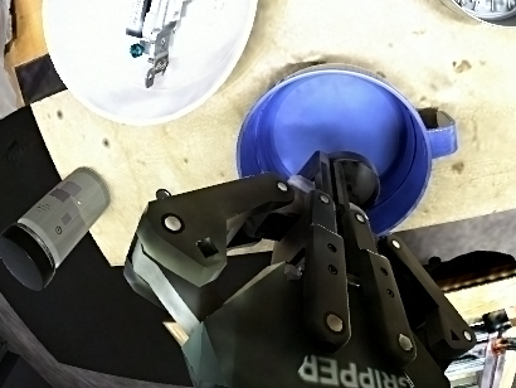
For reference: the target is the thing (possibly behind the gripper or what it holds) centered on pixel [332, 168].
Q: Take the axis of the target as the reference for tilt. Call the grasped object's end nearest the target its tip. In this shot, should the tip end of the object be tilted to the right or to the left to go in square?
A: It should be tilted to the right.

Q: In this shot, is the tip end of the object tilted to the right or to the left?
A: It's tilted to the left.

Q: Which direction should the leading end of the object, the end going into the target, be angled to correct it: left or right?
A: right

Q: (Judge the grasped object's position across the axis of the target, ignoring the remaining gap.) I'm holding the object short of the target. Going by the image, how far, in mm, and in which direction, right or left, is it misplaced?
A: 5.3 mm, right

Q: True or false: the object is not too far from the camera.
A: False

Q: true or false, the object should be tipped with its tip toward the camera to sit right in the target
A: false

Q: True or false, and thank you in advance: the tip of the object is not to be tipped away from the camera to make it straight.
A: False
